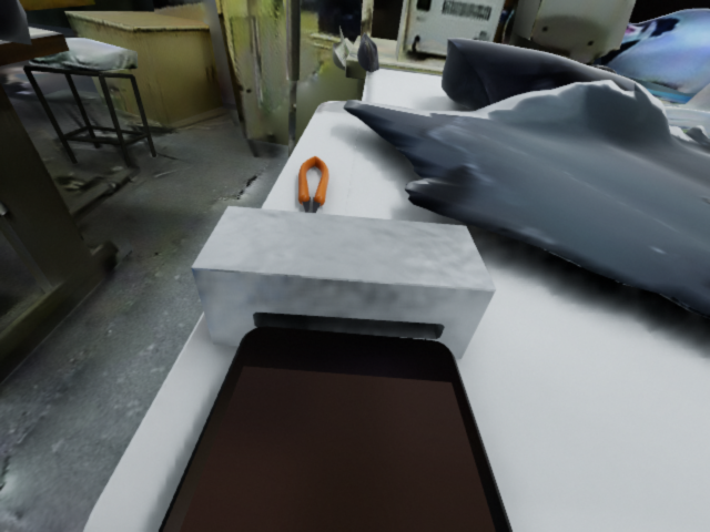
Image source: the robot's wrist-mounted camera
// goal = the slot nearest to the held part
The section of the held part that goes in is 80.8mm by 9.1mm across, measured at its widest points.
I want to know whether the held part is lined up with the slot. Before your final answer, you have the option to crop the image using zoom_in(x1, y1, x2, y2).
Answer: zoom_in(160, 182, 510, 532)
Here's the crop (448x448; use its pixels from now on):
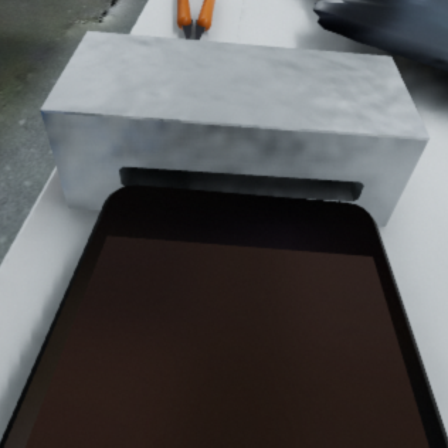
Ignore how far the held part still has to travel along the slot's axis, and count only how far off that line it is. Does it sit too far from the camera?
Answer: No.
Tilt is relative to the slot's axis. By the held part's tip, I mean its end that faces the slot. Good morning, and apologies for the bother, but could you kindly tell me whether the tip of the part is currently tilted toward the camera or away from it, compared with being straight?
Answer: Away
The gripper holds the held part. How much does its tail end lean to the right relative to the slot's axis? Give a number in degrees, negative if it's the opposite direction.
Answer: -0.7
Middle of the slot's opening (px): (242, 184)
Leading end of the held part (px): (242, 201)
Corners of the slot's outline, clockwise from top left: (118, 166), (365, 182), (357, 201), (121, 187)
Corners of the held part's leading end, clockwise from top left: (124, 180), (360, 200), (353, 220), (125, 202)
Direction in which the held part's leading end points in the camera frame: [0.01, -0.51, 0.86]
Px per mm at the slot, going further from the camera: 1.9
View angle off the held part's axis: 43.0°
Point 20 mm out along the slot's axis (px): (241, 236)
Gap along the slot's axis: 9.8 mm
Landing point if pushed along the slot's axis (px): (242, 177)
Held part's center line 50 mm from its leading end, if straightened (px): (239, 380)
